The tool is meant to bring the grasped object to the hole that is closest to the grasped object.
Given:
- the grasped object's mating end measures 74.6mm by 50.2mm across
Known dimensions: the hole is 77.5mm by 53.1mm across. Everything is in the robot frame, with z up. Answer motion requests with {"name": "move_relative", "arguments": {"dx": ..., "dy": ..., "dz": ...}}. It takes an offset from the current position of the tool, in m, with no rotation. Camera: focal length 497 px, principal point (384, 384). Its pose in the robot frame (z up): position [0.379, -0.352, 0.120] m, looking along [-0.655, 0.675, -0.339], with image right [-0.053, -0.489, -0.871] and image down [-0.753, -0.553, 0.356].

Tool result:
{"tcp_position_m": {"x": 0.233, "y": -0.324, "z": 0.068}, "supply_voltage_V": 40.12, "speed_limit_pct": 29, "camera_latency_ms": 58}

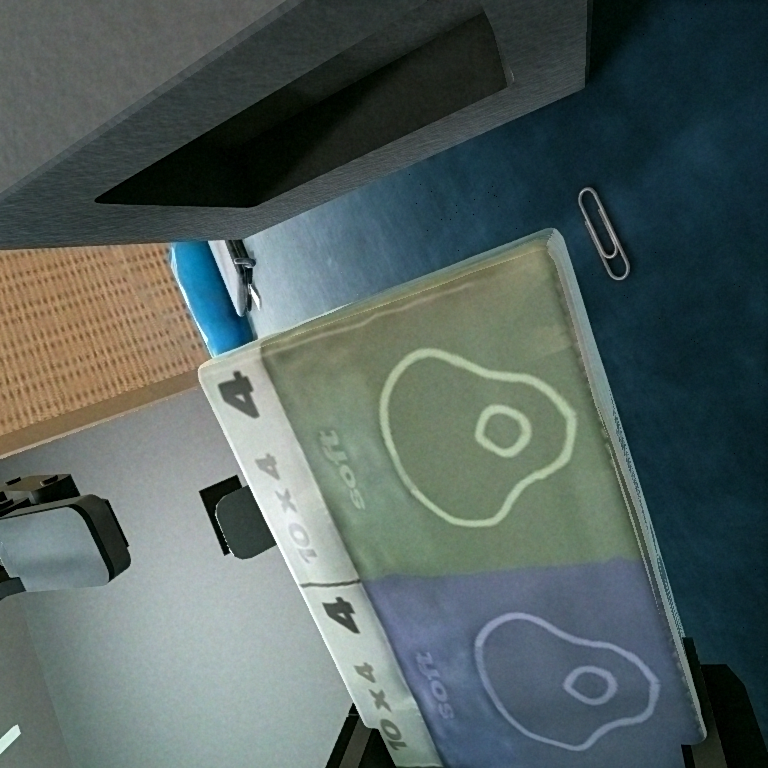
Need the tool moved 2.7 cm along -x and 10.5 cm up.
{"name": "move_relative", "arguments": {"dx": -0.027, "dy": 0.000, "dz": 0.105}}
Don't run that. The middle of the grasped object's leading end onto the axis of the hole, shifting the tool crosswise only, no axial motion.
{"name": "move_relative", "arguments": {"dx": -0.001, "dy": 0.001, "dz": 0.003}}
